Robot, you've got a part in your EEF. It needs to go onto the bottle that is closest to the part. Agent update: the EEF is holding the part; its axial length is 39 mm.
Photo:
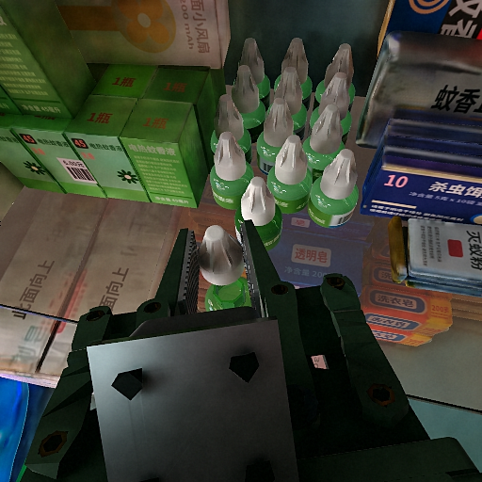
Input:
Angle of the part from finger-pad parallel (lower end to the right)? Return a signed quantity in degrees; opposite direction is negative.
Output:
0

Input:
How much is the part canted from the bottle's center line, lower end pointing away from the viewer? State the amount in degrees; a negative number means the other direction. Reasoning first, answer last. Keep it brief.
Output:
Lower end at (222, 264)
30 mm back along its center line: (216, 241)
If it were straight, that would be at (216, 240)
The difference has a component of 0.5 px toward the viewer
At about 1.66 px/mm, that's 0.5 / 1.66 = 0.3 mm
Its upper end leans asin(0.3 / 30) = 1° that way, so its lower end points away from the viewer
So: 1

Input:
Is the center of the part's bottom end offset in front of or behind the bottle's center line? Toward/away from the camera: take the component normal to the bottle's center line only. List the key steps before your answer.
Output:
Lower end at (222, 264), bottle at (228, 288)
Gap along the axis ≈ 26.9 mm
Pushed straight on, it lands at (227, 281)
Its miss has a component of 7.0 px away from the viewer
Scale that way ≈ 1.39 px/mm
Offset = 7.0 / 1.39 = 5.0 mm
So: behind
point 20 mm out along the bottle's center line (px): (225, 276)
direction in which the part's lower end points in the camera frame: [0.05, 0.47, 0.88]
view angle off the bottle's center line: 21°
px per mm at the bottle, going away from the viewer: 1.4
